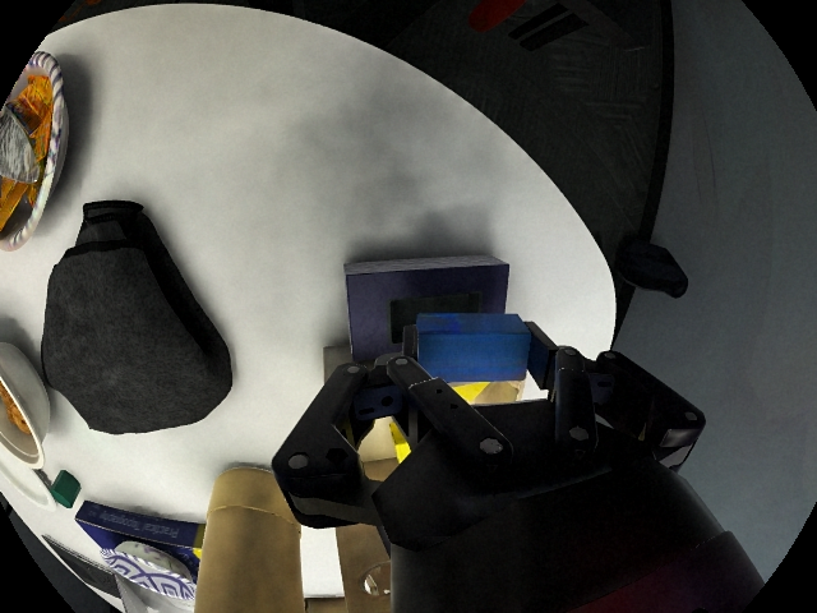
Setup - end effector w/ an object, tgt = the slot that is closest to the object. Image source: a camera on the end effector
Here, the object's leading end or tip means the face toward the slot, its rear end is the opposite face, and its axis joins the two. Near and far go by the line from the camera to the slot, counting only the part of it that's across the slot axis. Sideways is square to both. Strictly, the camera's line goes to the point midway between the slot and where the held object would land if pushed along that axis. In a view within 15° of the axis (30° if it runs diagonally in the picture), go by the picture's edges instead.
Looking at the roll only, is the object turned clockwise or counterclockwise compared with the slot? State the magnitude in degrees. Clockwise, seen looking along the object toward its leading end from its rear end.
0 degrees
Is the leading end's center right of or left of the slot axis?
right
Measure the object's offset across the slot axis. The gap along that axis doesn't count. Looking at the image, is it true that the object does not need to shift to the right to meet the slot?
Yes
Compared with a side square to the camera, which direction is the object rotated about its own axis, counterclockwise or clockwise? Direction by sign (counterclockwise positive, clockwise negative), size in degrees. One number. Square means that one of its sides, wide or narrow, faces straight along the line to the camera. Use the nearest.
-17
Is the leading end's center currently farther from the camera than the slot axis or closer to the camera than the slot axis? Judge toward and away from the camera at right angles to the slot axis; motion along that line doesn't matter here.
farther
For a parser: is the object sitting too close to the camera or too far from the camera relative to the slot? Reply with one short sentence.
It is too far from the camera.
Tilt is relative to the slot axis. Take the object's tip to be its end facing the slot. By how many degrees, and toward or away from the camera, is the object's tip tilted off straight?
13 degrees, away from the camera.
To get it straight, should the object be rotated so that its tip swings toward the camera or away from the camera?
Toward the camera
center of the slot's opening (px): (436, 318)
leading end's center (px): (467, 336)
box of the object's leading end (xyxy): [417, 312, 519, 357]
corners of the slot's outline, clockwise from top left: (389, 300), (479, 292), (476, 332), (391, 343)
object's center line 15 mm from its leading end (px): (471, 347)
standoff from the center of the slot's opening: 27 mm
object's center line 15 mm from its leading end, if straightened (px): (478, 347)
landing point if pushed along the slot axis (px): (451, 318)
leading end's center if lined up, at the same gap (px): (451, 336)
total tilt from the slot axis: 17 degrees
